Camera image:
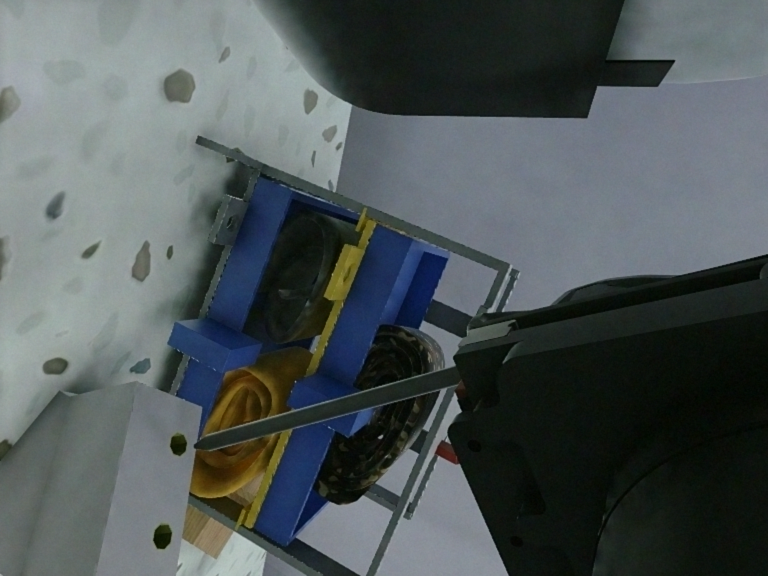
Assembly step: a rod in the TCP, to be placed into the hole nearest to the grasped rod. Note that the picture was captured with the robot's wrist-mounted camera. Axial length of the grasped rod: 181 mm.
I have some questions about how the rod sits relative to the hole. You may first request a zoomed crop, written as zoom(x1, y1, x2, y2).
zoom(150, 390, 270, 510)
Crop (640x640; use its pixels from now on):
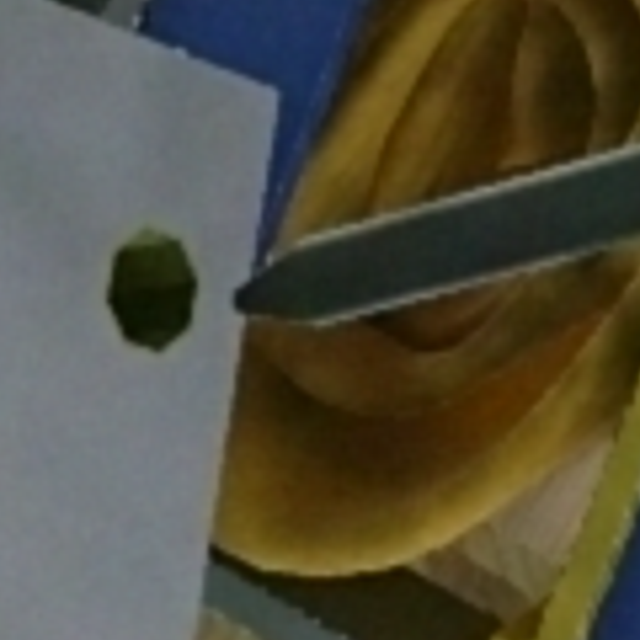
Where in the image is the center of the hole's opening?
[153, 290]
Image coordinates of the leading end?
[239, 301]
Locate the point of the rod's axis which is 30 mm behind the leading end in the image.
[548, 217]
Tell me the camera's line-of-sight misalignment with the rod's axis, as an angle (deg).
46.0°
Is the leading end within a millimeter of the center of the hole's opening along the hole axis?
no
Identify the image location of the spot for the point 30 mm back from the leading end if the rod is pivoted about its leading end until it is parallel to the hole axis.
[553, 250]
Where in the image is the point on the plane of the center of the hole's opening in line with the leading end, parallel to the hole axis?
[123, 320]
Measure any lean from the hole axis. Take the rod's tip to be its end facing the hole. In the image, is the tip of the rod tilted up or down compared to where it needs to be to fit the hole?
down
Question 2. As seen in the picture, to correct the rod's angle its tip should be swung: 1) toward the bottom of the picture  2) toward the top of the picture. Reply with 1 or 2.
2
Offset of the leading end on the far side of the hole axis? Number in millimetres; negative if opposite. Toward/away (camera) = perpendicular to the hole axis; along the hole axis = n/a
-3.3
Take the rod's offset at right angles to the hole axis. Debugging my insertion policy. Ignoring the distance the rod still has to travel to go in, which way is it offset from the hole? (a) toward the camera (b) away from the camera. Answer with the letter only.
a
